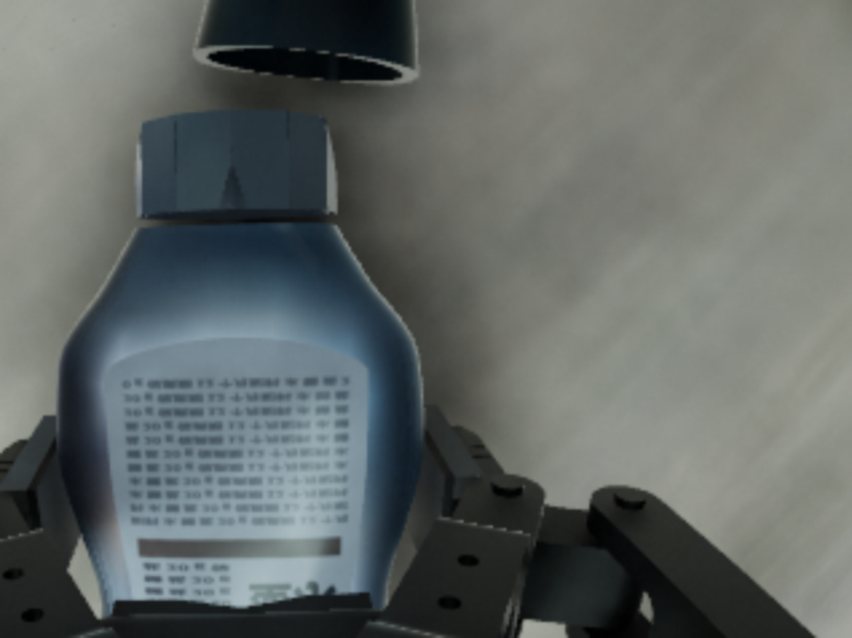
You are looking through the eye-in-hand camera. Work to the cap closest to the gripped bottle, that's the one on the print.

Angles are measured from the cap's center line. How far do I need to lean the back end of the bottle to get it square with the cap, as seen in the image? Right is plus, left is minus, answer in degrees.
-6.1°
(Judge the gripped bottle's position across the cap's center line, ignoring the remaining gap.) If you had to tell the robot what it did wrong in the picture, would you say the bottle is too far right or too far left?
I'd say it's too far left.
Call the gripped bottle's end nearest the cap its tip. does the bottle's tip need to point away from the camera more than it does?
no
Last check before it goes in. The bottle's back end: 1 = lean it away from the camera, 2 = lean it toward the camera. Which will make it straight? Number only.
1
